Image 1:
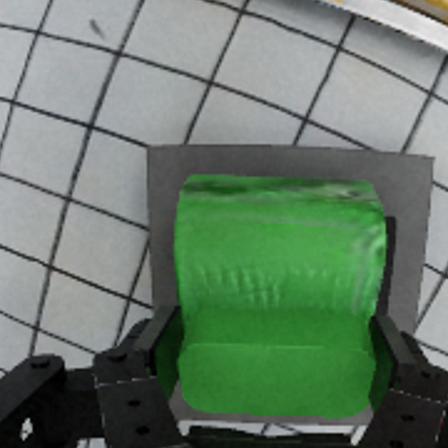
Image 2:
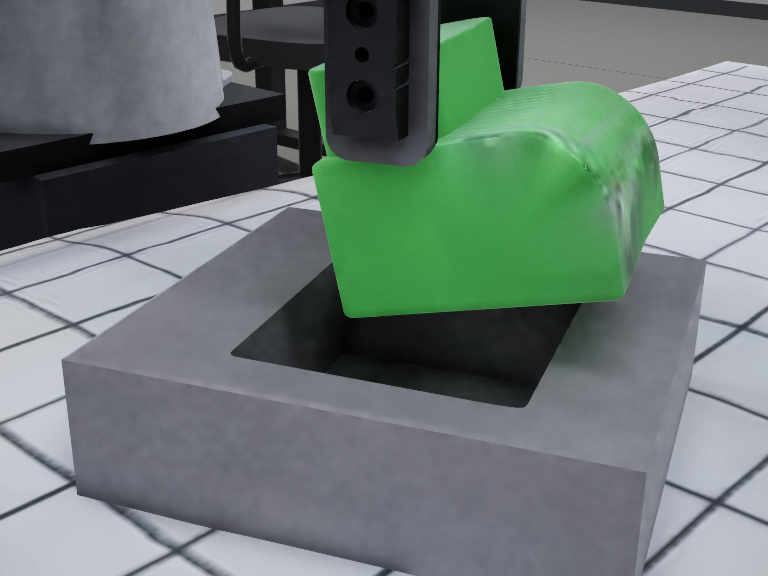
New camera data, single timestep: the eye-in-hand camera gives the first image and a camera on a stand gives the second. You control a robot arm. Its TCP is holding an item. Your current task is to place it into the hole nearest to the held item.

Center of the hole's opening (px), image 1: (309, 292)
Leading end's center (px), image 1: (276, 254)
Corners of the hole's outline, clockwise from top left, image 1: (226, 208), (398, 216), (380, 367), (227, 362)
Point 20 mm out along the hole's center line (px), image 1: (312, 308)
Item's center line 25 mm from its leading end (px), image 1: (274, 288)
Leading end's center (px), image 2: (512, 262)
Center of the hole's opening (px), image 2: (419, 318)
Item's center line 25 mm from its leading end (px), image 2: (494, 160)
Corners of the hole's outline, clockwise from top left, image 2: (222, 355), (343, 252), (589, 287), (524, 410)
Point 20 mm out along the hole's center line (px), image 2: (421, 239)
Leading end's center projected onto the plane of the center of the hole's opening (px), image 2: (509, 308)
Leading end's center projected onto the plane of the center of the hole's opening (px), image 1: (276, 248)
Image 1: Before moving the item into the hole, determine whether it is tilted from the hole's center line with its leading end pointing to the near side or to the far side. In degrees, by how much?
13° to the near side
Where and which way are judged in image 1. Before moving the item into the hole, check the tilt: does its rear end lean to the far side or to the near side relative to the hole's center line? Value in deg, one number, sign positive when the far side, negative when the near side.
13
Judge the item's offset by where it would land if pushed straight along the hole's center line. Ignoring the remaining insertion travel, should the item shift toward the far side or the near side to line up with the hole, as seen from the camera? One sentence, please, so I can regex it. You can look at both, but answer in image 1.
It should shift toward the far side.
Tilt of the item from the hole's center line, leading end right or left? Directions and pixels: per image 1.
Right
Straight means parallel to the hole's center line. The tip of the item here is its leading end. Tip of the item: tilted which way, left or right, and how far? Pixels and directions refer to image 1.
2° to the right
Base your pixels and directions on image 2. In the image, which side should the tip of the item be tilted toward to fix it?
Left
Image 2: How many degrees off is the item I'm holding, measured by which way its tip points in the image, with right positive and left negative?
13°
